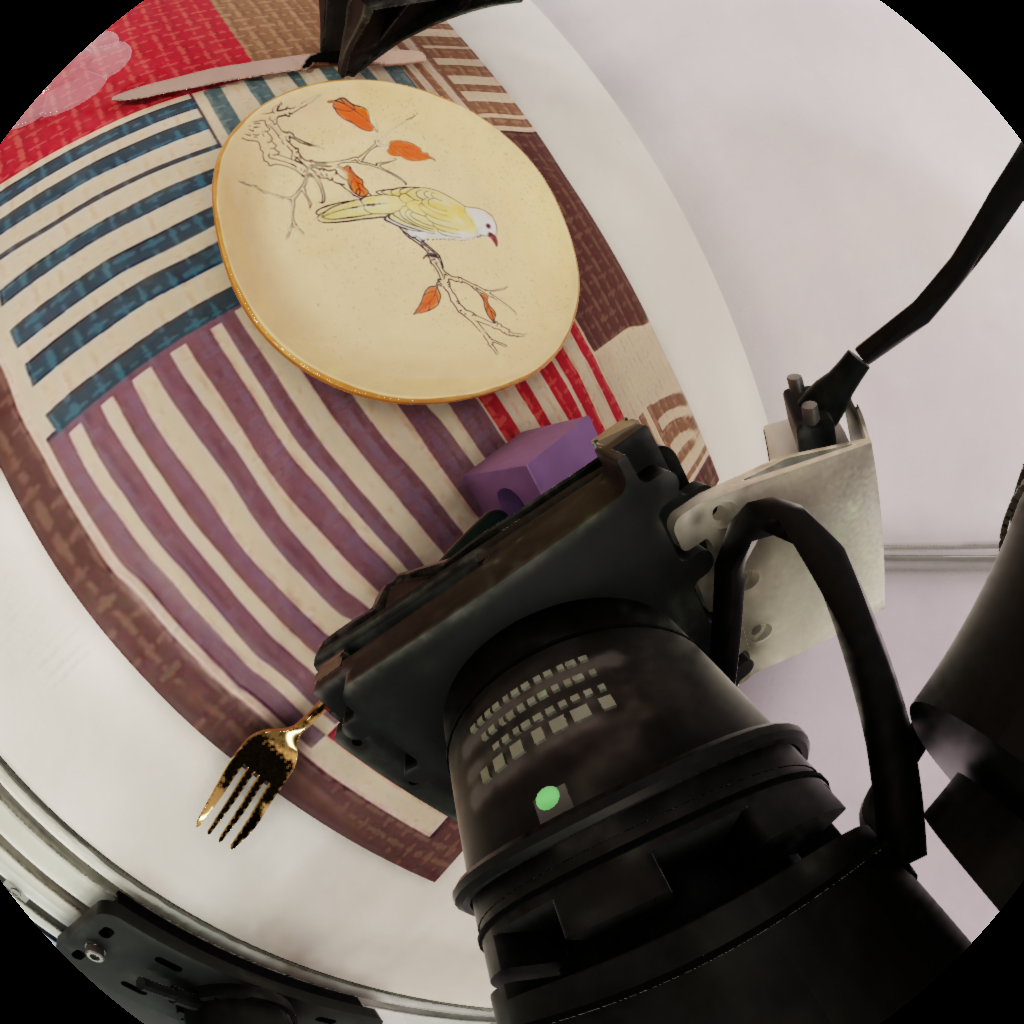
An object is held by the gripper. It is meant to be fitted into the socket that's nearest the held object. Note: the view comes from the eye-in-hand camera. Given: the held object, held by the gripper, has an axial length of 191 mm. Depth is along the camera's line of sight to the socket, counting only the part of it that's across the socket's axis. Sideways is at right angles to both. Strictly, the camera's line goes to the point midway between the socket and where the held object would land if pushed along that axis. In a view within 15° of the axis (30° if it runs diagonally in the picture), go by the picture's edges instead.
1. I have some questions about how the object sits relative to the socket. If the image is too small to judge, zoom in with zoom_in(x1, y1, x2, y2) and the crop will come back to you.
zoom_in(480, 470, 580, 570)
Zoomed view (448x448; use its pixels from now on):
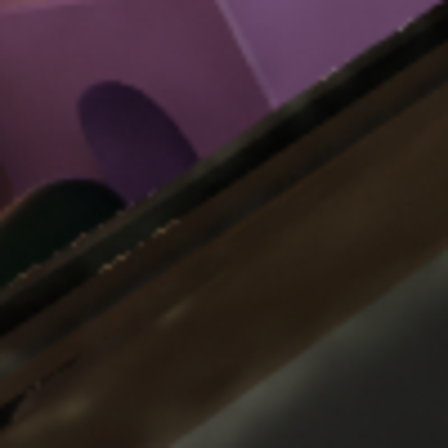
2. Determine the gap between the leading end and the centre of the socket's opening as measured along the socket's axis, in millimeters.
1.6
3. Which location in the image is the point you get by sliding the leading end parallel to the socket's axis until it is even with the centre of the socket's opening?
(127, 193)
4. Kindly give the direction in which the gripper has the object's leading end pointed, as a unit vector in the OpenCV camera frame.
[0.61, -0.64, 0.46]
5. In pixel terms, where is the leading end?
(117, 201)
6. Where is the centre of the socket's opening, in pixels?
(151, 169)
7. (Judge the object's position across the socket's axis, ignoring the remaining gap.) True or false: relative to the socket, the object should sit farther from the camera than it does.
False
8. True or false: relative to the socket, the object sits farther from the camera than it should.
True
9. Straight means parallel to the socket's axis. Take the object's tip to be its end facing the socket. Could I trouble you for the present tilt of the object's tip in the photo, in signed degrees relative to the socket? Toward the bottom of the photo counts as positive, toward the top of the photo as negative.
-4.5°
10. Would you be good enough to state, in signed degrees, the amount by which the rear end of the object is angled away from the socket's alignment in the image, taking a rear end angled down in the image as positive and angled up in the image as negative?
+4.5°
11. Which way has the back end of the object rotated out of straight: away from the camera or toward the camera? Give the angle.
Away from the camera, 3.3°
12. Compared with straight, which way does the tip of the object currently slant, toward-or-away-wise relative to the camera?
Toward the camera
